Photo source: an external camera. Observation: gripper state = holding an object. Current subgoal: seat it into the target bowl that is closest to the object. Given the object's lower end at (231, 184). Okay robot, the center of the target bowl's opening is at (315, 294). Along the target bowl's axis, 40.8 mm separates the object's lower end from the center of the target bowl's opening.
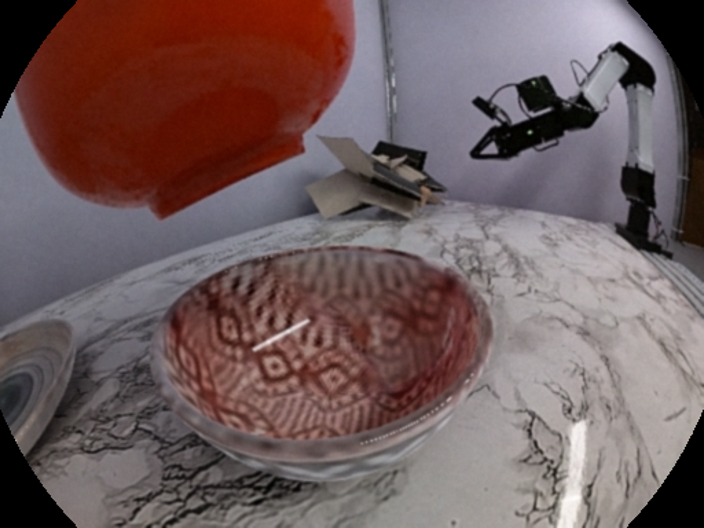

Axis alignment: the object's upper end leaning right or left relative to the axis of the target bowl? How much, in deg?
left, 16 degrees

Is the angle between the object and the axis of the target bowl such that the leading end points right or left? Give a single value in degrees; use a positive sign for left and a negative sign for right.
-16

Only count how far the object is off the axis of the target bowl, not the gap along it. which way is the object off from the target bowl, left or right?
left

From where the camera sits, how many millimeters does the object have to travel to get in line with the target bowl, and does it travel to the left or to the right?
23 mm, to the right

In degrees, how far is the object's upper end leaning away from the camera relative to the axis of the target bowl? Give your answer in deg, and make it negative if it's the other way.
-1

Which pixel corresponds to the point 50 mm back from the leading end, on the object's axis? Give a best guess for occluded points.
(186, 58)

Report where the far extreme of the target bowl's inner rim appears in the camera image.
(295, 250)

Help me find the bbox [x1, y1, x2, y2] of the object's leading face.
[158, 152, 305, 222]

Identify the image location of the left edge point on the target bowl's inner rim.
(164, 319)

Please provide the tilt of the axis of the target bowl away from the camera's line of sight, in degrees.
63 degrees

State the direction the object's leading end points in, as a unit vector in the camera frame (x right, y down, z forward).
[0.31, 0.85, 0.43]

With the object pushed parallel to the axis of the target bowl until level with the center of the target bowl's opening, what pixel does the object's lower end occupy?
(250, 296)

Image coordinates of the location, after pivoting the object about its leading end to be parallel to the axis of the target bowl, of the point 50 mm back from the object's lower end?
(226, 46)

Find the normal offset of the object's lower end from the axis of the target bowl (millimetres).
25 mm
